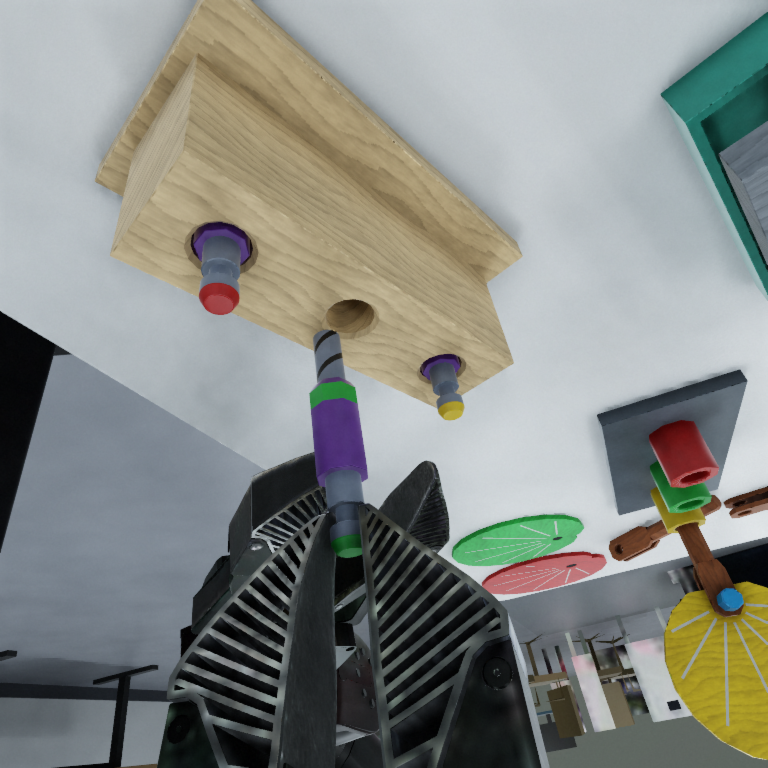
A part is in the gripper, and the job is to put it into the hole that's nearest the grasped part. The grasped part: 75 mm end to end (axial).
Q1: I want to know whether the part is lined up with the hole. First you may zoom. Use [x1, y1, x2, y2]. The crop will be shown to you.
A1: [250, 280, 410, 440]
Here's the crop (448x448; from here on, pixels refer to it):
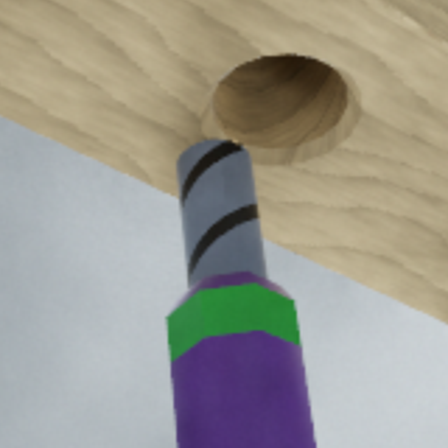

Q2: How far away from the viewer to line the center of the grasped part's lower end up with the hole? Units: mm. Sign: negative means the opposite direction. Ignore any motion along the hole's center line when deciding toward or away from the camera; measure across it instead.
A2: -2.9

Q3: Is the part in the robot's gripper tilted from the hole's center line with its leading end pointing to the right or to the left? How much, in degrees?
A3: 0.8° left

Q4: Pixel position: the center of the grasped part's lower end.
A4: (211, 145)

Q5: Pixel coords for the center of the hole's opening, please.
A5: (281, 112)

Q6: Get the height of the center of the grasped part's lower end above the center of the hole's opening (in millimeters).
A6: 1.5

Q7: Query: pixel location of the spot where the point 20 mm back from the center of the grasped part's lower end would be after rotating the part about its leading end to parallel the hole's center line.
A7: (225, 280)

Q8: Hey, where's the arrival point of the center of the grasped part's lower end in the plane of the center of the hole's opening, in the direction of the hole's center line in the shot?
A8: (210, 136)

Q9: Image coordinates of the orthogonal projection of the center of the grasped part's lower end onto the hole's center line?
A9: (282, 121)
